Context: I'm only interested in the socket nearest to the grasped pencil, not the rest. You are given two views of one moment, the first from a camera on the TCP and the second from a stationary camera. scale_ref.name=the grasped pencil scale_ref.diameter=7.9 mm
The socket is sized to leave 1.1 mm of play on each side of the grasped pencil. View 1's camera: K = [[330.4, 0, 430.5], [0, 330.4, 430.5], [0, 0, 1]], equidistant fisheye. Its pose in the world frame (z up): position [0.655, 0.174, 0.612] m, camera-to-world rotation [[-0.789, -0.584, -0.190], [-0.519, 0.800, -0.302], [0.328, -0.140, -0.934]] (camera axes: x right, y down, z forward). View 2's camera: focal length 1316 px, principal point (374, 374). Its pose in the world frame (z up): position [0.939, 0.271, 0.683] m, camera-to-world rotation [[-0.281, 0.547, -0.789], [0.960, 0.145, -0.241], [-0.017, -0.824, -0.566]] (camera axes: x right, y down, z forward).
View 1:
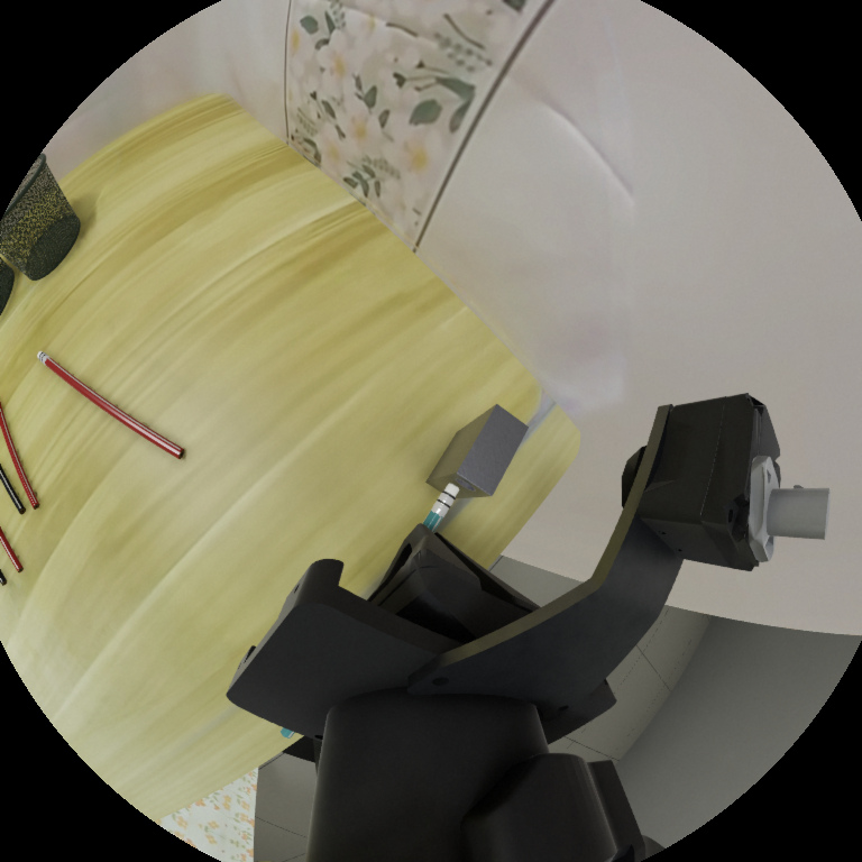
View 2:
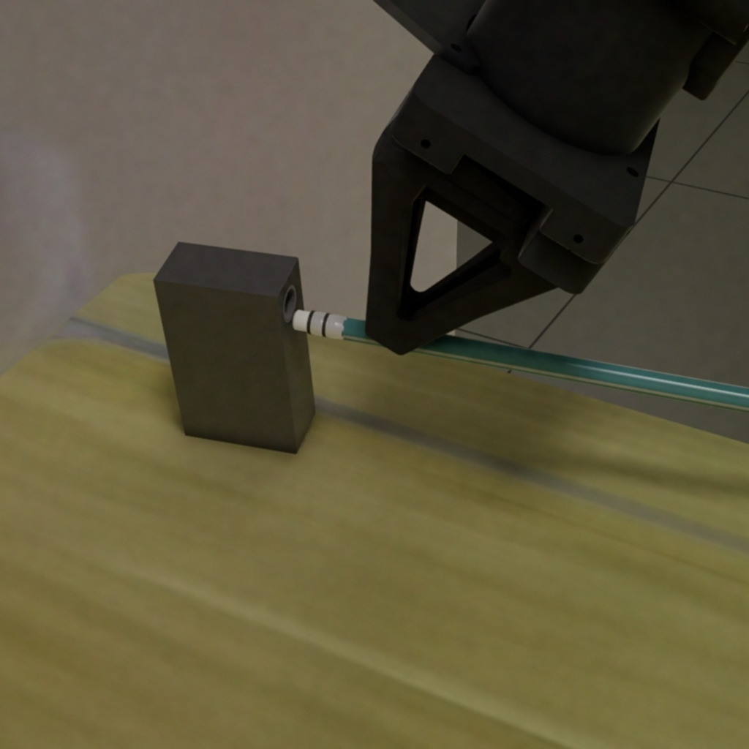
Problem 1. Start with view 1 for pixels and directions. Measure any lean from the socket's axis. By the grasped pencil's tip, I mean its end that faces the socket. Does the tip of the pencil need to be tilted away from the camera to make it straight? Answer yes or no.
yes

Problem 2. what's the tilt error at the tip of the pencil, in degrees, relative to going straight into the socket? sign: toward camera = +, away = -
+3°

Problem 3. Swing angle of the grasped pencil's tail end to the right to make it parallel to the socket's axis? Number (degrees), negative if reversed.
1

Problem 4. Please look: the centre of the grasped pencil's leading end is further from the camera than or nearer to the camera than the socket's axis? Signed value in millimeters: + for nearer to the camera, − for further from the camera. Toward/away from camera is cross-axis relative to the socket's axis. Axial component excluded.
-2

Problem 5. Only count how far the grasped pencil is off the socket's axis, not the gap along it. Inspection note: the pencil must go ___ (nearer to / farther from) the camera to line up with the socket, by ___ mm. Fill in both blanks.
Nearer to, 2 mm

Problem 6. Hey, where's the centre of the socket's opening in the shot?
(465, 484)

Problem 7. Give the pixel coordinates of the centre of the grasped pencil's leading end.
(454, 485)

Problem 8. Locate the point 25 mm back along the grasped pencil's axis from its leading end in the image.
(428, 527)

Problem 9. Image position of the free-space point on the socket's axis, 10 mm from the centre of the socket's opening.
(455, 501)

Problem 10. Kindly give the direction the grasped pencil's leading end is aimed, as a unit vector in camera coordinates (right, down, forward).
[0.53, -0.81, 0.26]

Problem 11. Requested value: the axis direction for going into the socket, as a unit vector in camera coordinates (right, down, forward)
[0.52, -0.80, 0.30]

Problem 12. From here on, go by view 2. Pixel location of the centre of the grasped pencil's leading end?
(295, 319)

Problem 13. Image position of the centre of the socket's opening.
(289, 303)

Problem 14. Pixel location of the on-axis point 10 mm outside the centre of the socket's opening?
(318, 307)

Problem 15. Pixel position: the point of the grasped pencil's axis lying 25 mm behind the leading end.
(368, 332)

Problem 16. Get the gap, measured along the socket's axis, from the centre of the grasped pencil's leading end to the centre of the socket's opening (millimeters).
3

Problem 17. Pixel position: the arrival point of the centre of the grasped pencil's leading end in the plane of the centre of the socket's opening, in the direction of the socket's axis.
(286, 318)

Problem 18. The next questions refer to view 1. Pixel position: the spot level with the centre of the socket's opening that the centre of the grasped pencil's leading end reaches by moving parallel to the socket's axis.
(457, 481)

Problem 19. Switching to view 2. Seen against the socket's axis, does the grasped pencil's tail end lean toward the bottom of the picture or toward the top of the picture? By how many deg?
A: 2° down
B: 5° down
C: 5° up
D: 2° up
A

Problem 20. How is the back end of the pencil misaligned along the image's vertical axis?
Tilted down
